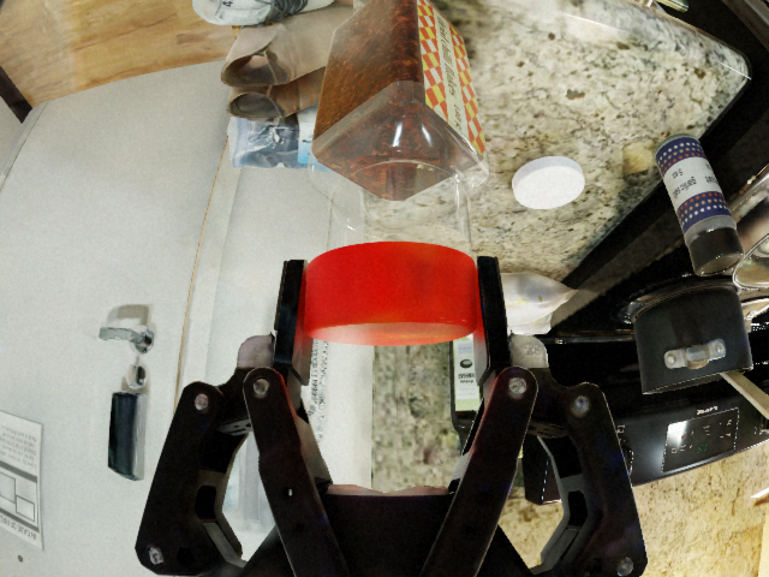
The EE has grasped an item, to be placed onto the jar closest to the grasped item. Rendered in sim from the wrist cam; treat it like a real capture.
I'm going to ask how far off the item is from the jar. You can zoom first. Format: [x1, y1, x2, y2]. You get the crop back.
[210, 210, 500, 500]
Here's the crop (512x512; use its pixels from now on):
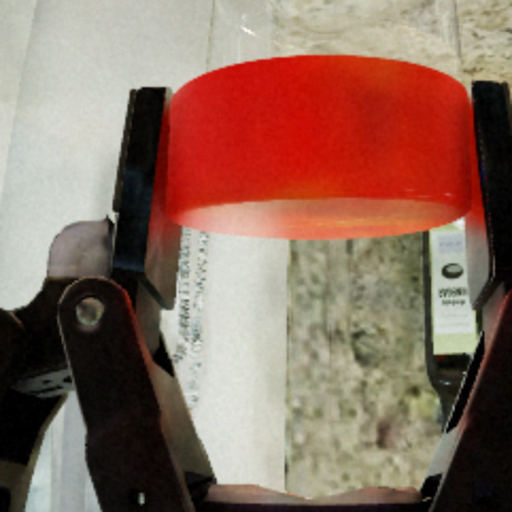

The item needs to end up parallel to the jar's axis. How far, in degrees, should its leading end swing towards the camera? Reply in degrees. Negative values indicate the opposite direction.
-6

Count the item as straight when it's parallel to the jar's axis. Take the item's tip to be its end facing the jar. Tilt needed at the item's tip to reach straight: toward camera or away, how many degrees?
Away, 6°

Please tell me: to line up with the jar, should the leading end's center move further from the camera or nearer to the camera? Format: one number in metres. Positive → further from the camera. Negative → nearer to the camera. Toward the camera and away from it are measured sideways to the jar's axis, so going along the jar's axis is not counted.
0.0023

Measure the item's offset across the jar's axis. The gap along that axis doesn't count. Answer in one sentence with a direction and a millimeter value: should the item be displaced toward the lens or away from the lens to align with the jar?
It should be displaced 2.3 mm away from the lens.
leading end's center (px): [319, 106]
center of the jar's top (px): [334, 85]
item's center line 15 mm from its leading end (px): [320, 184]
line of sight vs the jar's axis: 64°
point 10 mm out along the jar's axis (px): [334, 132]
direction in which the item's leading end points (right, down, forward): [0.00, -0.97, 0.26]
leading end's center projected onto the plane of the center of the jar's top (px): [319, 80]
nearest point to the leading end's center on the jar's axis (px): [334, 111]
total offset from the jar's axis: 0.0036 m
